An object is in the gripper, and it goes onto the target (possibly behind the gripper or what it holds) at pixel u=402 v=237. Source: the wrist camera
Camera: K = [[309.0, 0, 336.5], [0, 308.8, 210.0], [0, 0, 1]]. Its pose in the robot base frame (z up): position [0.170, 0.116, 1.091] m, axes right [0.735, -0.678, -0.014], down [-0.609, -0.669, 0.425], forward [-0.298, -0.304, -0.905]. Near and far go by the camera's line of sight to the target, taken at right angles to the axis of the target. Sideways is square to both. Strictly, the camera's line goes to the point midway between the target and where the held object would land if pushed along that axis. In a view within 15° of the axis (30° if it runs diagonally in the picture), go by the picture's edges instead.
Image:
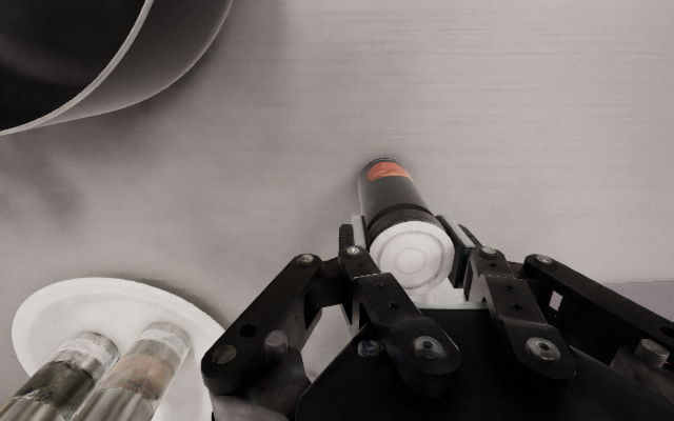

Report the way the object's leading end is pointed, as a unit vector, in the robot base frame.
[-0.01, 0.01, -1.00]

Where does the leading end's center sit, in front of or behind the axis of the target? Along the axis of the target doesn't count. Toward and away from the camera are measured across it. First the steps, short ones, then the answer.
Leading end at [404, 246], target at [402, 237]
Gap along the axis ≈ 13.9 mm
Pushed straight on, it lands at [399, 232]
Its miss has a component of 5.7 px toward the viewer
Scale that way ≈ 1.62 px/mm
Offset = 5.7 / 1.62 = 3.5 mm
So: In front

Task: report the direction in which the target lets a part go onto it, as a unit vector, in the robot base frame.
[0.00, 0.00, -1.00]

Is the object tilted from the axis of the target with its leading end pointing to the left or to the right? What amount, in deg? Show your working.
Leading end at [404, 246]
10 mm back along its center line: [409, 257]
If it were straight, that would be at [408, 257]
The difference has a component of 0.4 px to the right
At about 2.2 px/mm, that's 0.4 / 2.2 = 0.2 mm
Its tail end leans asin(0.2 / 10) = 1° that way, so its leading end points to the left
So: Left, 1°

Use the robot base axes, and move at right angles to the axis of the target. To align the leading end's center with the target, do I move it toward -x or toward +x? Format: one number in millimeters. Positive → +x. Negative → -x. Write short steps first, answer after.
Move to the right ≈ 0.4 mm, along [0.93, -0.36, 0.00]
Move away from the viewer ≈ 3.6 mm, along [-0.36, -0.93, 0.00]
x: 0.4 × 0.93 + 3.6 × -0.36 = -0.9 mm
So: -0.9

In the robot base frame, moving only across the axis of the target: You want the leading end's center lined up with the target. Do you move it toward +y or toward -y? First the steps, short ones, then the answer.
Move to the right ≈ 0.4 mm, along [0.93, -0.36, 0.00]
Move away from the viewer ≈ 3.6 mm, along [-0.36, -0.93, 0.00]
y: 0.4 × -0.36 + 3.6 × -0.93 = -3.5 mm
So: -y

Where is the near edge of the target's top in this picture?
[391, 205]

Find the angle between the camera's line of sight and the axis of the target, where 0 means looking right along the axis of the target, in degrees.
32°

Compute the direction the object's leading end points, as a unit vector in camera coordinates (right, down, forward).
[0.00, -0.43, 0.91]
